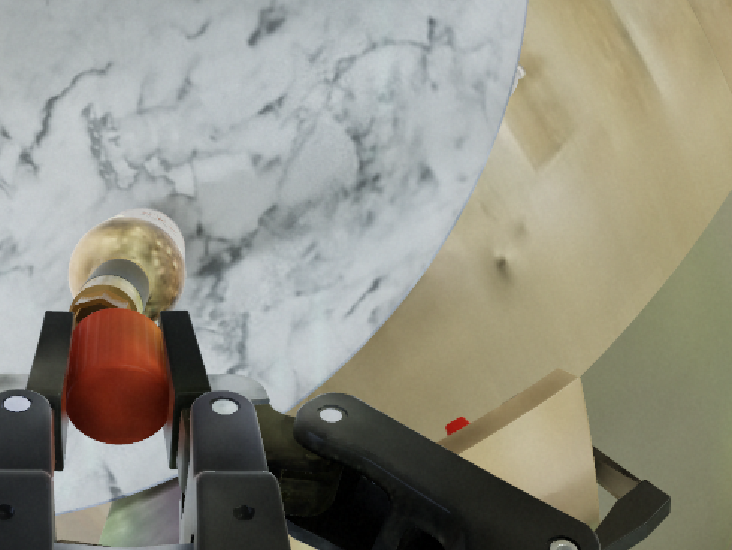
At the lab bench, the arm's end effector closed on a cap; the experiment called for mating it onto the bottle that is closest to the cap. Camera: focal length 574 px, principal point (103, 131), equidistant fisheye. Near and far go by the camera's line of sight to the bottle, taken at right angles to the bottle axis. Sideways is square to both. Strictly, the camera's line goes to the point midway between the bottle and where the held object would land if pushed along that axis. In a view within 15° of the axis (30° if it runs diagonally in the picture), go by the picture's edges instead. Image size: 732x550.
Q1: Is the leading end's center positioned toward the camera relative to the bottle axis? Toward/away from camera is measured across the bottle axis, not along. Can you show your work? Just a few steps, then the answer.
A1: Leading end at (118, 349), bottle at (97, 332)
Gap along the axis ≈ 16.2 mm
Pushed straight on, it lands at (124, 331)
Its miss has a component of 10.8 px toward the camera
Scale that way ≈ 3.55 px/mm
Offset = 10.8 / 3.55 = 3.0 mm
Answer: yes

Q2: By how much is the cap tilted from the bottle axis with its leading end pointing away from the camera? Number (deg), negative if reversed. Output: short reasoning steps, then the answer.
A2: Leading end at (118, 349)
20 mm back along its center line: (117, 398)
If it were straight, that would be at (108, 377)
The difference has a component of 17.0 px away from the camera
At about 4.4 px/mm, that's 17.0 / 4.4 = 3.9 mm
Its tail end leans asin(3.9 / 20) = 11° that way, so its leading end points toward the camera
Answer: -11

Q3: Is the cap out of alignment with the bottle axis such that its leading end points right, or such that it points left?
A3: left
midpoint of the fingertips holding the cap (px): (116, 346)
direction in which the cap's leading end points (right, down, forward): [0.03, -0.17, 0.98]
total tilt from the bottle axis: 15 deg
